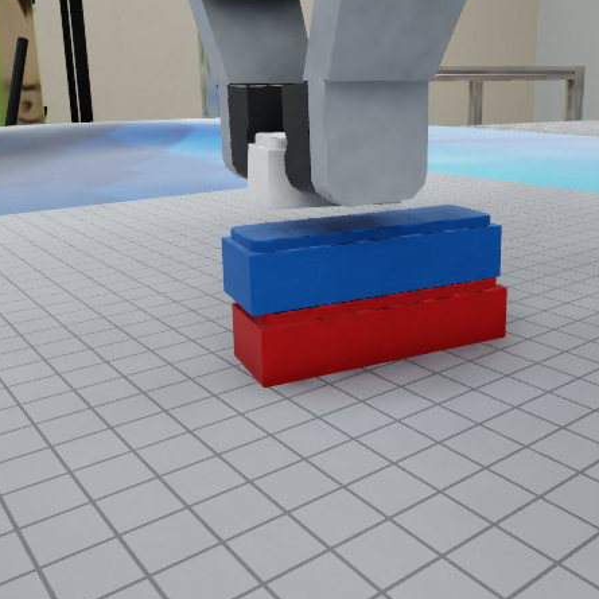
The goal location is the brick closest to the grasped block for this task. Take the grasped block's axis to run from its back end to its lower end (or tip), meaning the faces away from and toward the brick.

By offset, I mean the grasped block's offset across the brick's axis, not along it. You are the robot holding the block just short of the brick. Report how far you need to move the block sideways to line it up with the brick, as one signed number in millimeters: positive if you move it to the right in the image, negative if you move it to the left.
+7.4 mm
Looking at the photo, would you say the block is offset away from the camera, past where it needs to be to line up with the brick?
Yes
